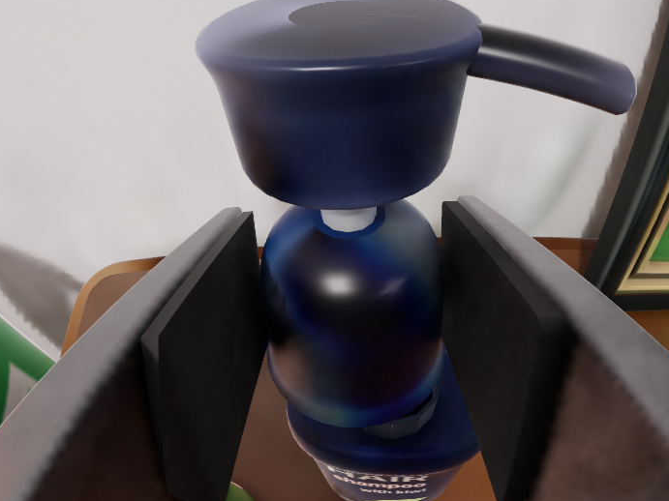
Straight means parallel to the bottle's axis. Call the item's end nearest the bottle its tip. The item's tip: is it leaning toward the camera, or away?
toward
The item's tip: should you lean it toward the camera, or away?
away
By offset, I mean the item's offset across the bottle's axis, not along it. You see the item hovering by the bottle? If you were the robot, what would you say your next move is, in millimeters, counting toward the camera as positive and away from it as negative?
-7.8 mm
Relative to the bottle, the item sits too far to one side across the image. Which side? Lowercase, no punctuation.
left
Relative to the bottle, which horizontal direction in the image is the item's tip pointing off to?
Left
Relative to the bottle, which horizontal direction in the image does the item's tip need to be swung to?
Right
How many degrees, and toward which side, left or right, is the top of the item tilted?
2 degrees, right
